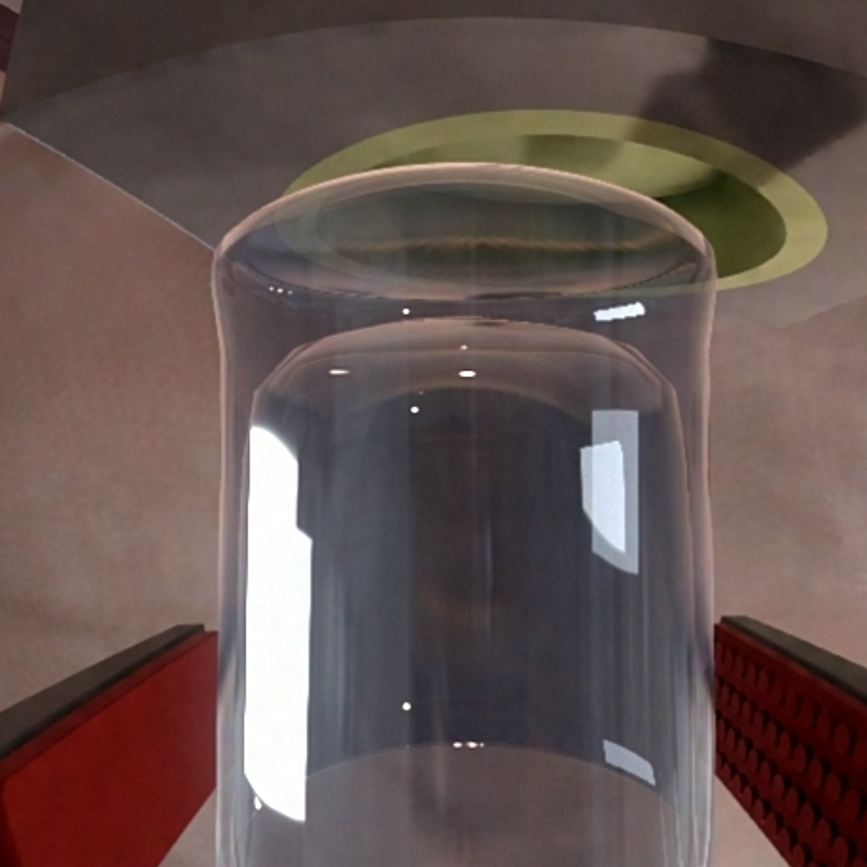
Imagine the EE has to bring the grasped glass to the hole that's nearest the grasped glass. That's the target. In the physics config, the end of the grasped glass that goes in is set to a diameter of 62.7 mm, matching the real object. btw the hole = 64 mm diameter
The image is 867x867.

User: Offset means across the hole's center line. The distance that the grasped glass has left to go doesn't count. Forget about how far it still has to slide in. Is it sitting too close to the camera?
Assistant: Yes
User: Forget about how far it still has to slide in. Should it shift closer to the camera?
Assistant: No
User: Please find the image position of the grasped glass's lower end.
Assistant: (464, 252)
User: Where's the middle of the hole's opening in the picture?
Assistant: (550, 234)
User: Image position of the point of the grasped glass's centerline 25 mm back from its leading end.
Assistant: (465, 436)
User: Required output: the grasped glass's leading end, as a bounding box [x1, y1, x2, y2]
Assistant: [216, 154, 711, 304]
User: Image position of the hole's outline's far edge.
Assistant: (541, 289)
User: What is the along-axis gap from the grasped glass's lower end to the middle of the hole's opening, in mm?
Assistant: 5
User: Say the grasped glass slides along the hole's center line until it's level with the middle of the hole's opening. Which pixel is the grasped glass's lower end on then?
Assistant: (464, 216)
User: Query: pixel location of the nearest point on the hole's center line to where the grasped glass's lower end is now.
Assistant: (551, 269)
